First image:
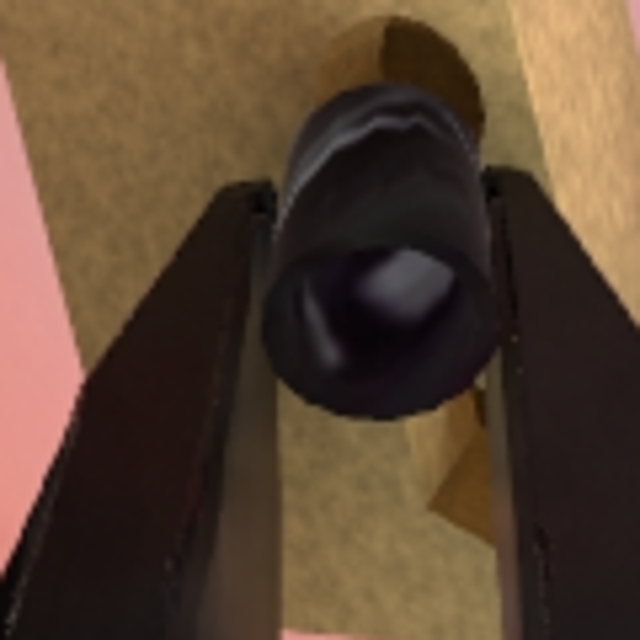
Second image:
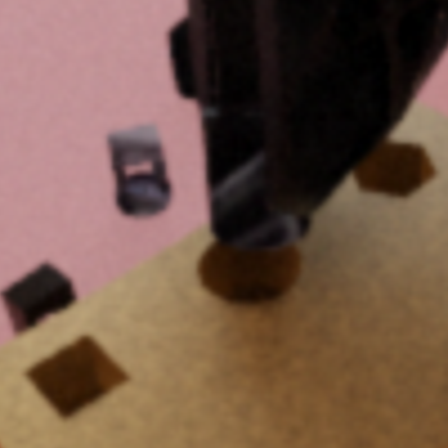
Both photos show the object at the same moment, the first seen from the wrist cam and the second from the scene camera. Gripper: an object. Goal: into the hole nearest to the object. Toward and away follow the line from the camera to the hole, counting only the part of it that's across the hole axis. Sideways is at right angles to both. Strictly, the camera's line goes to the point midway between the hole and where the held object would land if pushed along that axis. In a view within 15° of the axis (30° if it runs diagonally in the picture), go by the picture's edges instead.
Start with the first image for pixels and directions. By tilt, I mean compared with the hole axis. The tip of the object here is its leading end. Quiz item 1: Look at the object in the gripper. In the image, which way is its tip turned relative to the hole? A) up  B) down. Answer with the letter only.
A
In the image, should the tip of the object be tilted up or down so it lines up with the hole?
down
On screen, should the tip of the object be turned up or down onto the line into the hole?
down
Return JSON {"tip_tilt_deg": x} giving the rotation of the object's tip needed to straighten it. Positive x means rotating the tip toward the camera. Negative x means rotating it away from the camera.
{"tip_tilt_deg": 13}
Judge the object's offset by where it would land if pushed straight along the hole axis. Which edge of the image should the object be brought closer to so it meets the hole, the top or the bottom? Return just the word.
top
